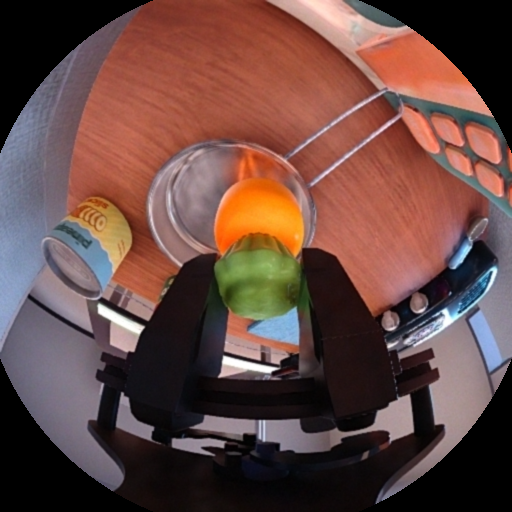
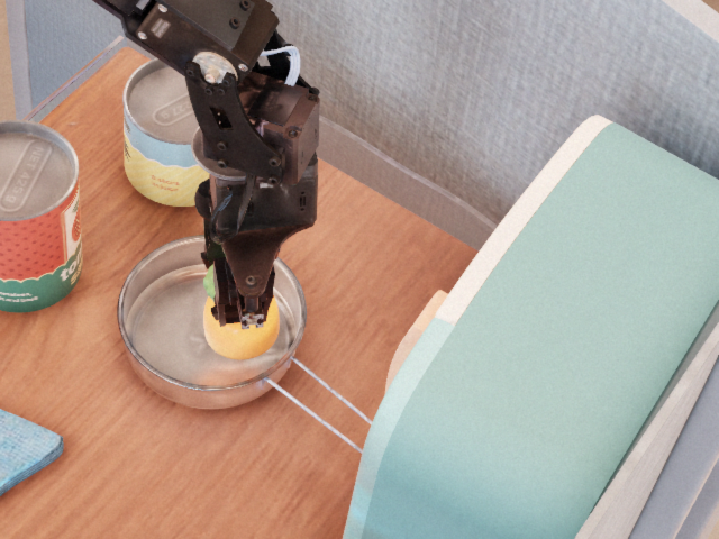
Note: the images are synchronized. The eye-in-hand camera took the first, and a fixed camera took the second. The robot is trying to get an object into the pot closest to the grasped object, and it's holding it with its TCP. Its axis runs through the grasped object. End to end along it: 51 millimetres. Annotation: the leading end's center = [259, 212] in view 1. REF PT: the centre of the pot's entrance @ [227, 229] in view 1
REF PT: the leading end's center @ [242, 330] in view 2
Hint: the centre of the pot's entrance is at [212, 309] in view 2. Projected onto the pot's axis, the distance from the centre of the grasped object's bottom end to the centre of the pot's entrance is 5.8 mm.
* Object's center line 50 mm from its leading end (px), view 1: [257, 306]
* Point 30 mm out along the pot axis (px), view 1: [218, 268]
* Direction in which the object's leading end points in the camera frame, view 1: [0.02, -0.72, 0.69]
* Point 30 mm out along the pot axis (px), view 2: [214, 275]
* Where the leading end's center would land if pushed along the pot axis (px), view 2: [241, 336]
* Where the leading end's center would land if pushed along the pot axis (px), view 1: [259, 207]
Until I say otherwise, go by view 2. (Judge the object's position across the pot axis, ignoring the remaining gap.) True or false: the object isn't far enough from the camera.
True
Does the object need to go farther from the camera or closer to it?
Farther from the camera, by 16.0 mm.
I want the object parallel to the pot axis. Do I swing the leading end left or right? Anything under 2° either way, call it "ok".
Left
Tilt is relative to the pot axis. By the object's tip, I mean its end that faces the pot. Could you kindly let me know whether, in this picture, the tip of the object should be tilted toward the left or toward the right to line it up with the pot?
The tip should be tilted toward the left.
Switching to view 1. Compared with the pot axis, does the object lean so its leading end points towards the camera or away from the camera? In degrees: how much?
Towards, 5°
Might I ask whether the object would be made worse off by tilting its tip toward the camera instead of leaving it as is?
Yes
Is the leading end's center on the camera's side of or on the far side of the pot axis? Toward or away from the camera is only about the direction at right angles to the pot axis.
Camera's side
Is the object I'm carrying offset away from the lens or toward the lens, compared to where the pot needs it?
It's offset toward the lens.
